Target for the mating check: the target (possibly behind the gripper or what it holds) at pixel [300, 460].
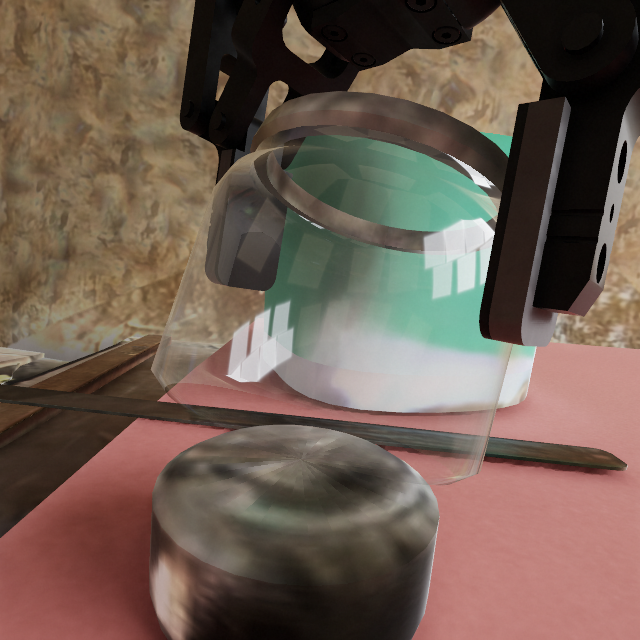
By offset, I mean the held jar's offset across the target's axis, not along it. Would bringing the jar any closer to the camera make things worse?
Yes
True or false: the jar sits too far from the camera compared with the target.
False
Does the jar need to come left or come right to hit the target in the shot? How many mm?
Left, 1.5 mm
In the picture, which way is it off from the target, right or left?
right
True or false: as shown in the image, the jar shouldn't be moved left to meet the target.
False
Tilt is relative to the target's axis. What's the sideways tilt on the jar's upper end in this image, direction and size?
Right, 12°
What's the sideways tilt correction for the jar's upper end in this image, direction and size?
Left, 12°
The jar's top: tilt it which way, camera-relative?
Toward the camera.
